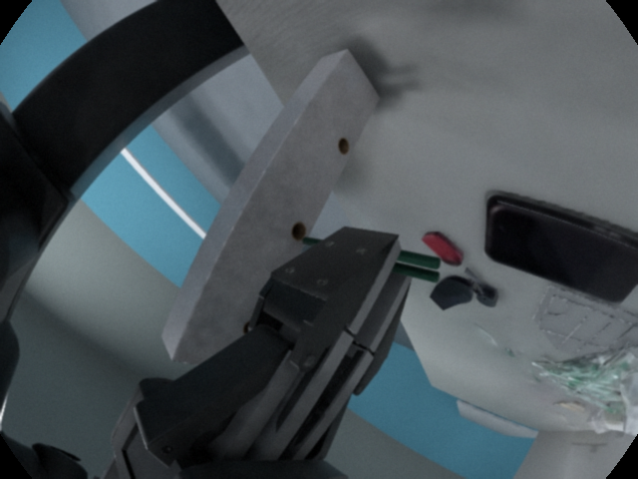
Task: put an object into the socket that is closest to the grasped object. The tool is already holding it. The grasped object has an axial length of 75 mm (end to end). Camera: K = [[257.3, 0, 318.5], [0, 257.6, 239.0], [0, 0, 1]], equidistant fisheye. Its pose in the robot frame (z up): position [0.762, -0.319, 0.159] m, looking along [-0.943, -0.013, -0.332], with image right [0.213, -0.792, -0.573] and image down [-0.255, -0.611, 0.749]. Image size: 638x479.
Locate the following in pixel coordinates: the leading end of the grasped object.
[304, 240]
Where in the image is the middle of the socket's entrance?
[298, 231]
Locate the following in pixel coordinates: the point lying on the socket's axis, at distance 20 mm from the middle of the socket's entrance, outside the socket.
[324, 239]
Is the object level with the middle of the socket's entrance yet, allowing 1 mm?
No
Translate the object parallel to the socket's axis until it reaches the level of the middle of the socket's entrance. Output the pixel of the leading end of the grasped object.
[297, 238]
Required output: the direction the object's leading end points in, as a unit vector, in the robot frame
[-0.77, 0.63, 0.06]
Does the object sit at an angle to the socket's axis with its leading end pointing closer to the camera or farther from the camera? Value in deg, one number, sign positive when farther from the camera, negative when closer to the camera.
1
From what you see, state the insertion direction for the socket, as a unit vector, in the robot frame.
[-0.74, 0.67, 0.00]
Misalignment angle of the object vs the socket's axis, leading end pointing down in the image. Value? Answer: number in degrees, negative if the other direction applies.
4
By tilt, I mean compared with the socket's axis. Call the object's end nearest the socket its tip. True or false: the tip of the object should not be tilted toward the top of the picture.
False
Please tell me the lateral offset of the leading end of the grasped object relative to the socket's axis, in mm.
4 mm
